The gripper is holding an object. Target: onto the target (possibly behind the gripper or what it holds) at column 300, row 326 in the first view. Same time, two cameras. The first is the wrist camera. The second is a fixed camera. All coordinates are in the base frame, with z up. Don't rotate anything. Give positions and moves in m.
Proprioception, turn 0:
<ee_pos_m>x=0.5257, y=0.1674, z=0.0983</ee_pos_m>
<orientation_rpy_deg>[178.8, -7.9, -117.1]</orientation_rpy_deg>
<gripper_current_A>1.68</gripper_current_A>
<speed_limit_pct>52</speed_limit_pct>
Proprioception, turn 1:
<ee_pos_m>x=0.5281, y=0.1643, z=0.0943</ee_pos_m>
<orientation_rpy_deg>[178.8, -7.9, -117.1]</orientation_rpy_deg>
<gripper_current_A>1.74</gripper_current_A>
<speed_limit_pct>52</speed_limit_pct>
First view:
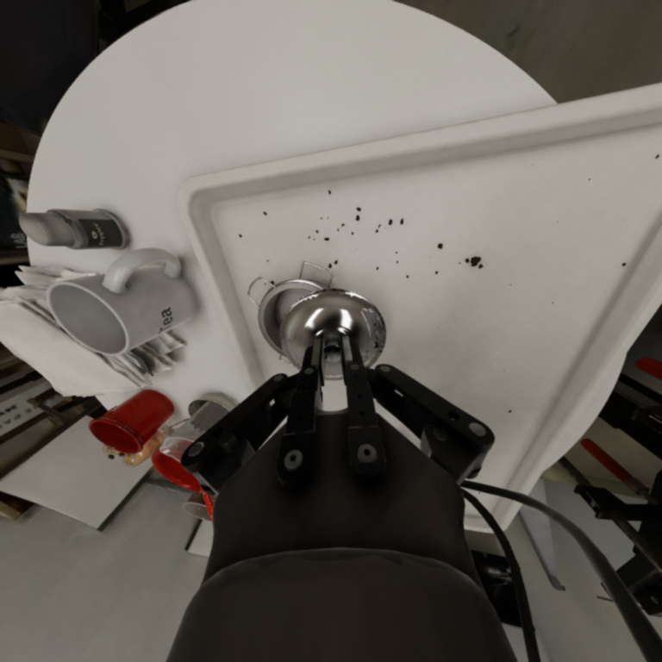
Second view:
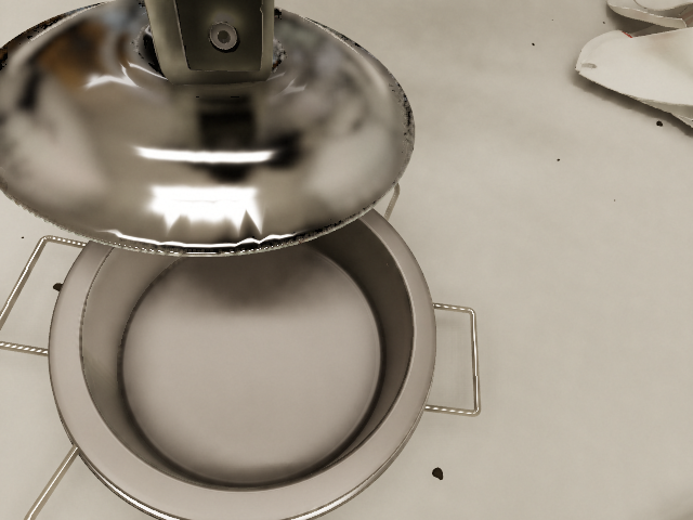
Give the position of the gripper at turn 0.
x=0.5257, y=0.1674, z=0.0983
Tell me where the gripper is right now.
x=0.5281, y=0.1643, z=0.0943
